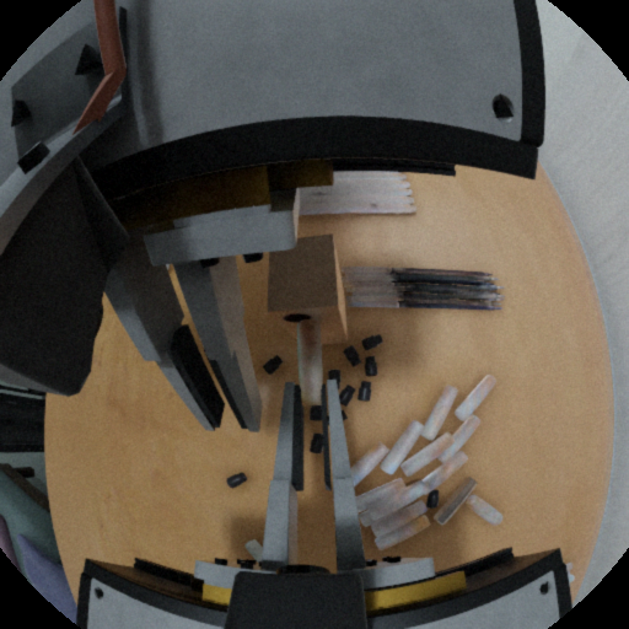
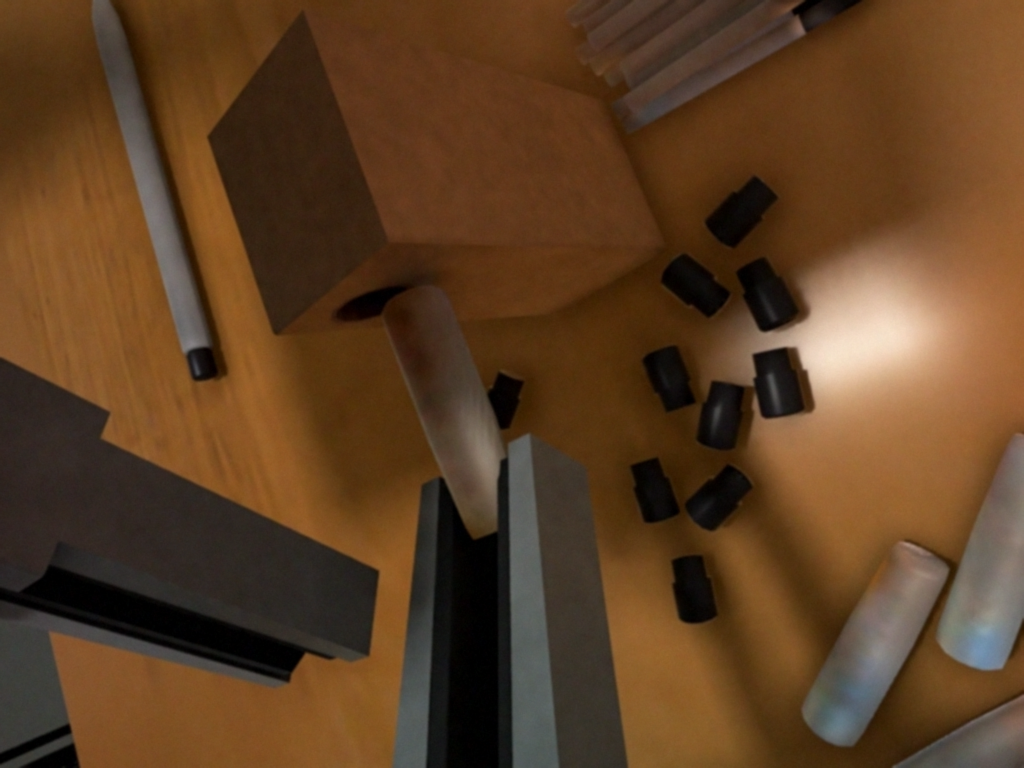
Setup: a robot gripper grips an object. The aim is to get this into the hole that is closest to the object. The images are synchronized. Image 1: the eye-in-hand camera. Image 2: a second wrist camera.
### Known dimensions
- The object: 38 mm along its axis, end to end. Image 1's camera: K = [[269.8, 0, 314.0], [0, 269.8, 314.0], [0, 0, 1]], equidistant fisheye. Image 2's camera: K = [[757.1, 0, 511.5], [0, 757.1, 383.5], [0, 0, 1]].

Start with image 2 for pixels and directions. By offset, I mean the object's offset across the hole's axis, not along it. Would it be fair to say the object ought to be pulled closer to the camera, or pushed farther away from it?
pushed
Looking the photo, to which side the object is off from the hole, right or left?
Right
